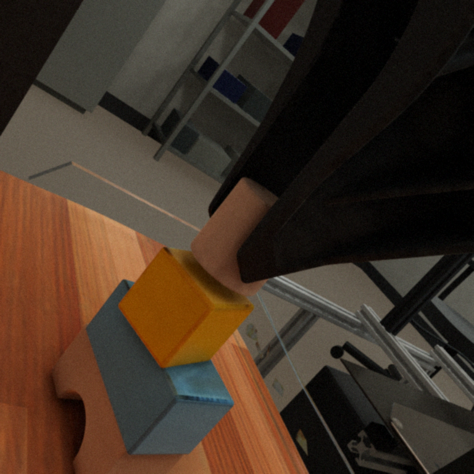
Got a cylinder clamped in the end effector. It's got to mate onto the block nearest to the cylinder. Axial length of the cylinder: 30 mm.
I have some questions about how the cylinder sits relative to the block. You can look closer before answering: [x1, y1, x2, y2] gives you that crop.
[140, 190, 340, 390]
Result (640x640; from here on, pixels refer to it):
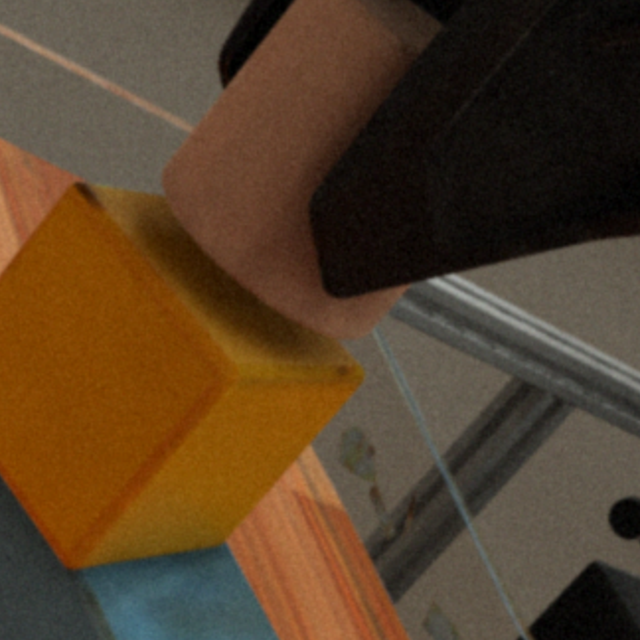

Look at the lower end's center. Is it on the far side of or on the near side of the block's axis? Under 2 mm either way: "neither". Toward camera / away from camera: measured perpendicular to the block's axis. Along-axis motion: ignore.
neither

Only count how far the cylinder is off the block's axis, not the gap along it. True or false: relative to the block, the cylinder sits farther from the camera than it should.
True

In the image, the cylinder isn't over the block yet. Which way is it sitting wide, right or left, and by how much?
Right, 1 mm

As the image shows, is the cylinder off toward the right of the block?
Yes
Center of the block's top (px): (227, 277)
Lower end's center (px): (264, 252)
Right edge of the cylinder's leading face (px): (366, 335)
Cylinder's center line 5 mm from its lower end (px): (292, 218)
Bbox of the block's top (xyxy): [70, 174, 374, 374]
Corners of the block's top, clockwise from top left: (70, 174), (221, 200), (374, 374), (235, 374)
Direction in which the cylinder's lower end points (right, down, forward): [-0.61, 0.75, 0.25]
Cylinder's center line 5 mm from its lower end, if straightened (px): (292, 218)
